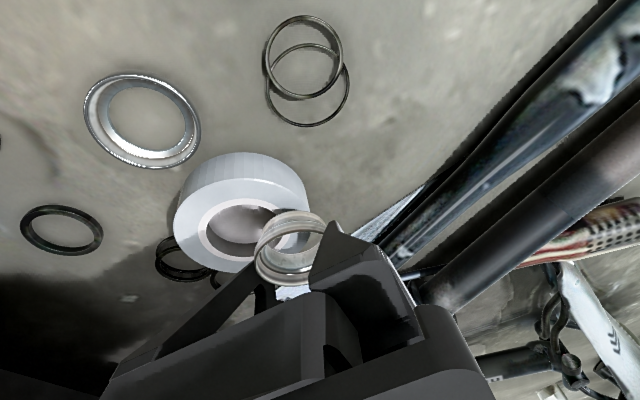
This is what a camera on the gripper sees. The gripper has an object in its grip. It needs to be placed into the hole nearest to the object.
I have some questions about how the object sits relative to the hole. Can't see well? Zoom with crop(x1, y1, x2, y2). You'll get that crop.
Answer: crop(140, 70, 430, 360)
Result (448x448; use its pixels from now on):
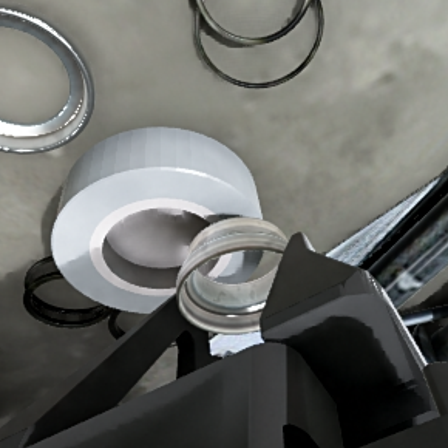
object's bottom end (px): [238, 253]
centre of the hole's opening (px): [163, 251]
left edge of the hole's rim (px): [102, 256]
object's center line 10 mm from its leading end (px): [242, 276]
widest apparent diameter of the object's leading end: 102 px
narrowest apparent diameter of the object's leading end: 70 px
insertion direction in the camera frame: [-0.17, -0.65, 0.74]
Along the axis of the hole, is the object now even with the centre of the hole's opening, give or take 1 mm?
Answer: no
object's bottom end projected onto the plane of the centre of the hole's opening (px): [235, 231]
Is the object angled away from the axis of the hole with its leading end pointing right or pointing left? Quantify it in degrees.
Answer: 0°
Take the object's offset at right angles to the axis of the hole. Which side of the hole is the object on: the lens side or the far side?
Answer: the lens side
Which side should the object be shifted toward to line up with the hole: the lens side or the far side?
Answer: the far side
